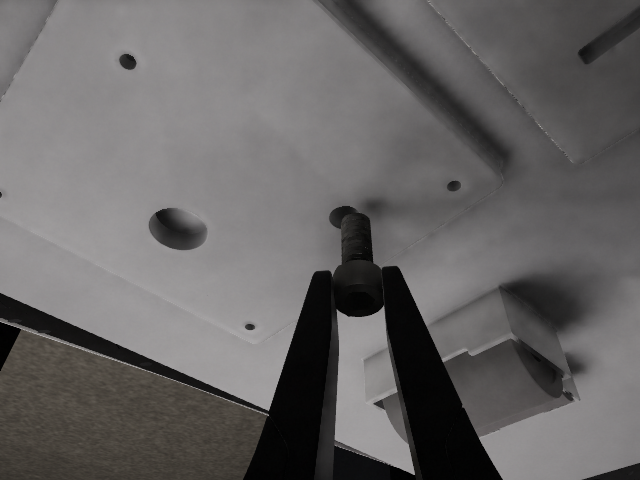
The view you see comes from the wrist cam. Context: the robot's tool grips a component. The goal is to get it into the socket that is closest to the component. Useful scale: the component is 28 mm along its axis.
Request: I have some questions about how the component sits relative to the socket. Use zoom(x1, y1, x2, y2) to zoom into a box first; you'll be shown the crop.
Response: zoom(300, 160, 450, 310)
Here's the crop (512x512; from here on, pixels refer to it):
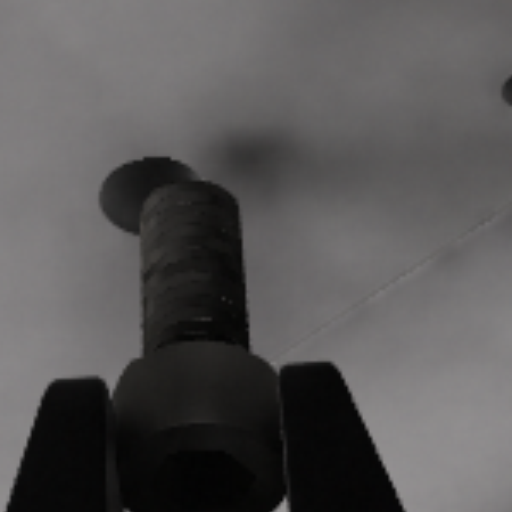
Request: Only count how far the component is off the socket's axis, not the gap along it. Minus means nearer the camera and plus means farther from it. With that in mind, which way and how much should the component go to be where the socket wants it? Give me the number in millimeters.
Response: +3 mm
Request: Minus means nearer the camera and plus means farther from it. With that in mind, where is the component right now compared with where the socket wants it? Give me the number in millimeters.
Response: -3 mm
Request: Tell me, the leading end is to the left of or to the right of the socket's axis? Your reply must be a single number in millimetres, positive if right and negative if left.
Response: 3
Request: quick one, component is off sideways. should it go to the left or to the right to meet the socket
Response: to the left
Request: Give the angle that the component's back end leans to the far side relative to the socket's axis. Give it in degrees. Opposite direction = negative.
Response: -1
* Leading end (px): (189,212)
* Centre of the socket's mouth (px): (153,198)
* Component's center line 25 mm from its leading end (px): (200,446)
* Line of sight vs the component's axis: 42 deg
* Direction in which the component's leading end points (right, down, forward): [0.02, -0.70, 0.72]
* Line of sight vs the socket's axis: 43 deg
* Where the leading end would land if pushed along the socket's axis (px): (187,167)
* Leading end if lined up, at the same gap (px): (154,243)
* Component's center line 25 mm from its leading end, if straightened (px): (200,450)
